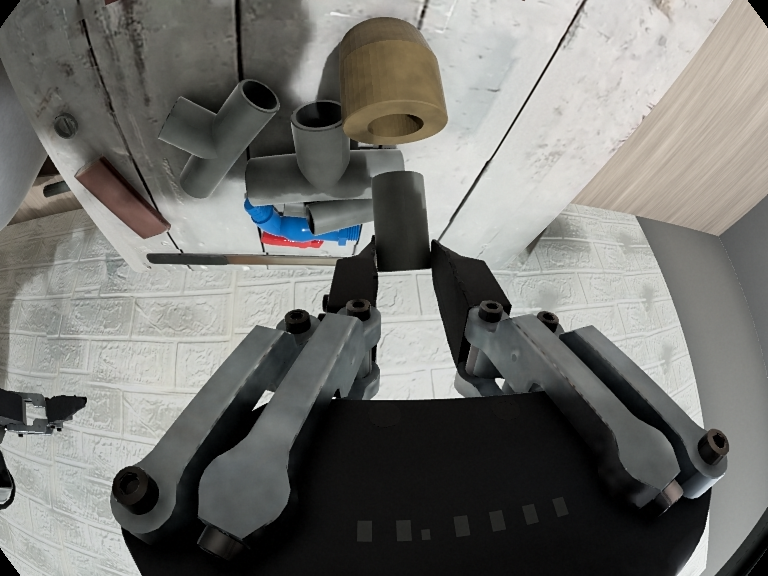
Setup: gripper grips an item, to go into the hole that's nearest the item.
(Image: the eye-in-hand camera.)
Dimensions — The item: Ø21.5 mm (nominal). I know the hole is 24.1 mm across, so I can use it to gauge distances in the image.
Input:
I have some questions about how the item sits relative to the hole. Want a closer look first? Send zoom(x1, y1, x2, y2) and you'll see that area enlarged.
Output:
zoom(240, 60, 490, 310)
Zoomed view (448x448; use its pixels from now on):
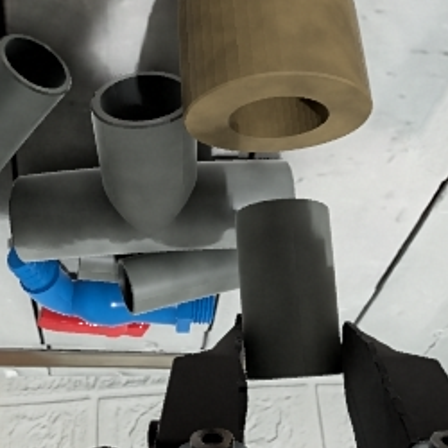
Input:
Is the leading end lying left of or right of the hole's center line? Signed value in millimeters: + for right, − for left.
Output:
-1.6
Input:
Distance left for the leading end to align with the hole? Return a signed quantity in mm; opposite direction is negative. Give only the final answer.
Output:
-1.6
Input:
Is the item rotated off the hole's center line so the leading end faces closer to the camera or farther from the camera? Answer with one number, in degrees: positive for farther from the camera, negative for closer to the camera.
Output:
1
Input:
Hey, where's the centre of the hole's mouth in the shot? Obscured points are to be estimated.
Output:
[278, 118]
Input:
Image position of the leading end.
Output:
[281, 211]
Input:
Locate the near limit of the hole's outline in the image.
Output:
[276, 96]
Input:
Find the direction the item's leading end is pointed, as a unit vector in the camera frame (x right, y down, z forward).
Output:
[-0.07, -1.00, -0.06]
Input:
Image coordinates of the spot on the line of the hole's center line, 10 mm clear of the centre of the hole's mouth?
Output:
[282, 156]
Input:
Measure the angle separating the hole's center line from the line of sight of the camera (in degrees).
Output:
65
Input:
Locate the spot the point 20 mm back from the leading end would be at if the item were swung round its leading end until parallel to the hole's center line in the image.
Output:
[289, 297]
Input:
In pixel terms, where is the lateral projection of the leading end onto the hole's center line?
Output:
[288, 212]
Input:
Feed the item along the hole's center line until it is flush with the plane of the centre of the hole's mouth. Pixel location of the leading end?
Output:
[271, 118]
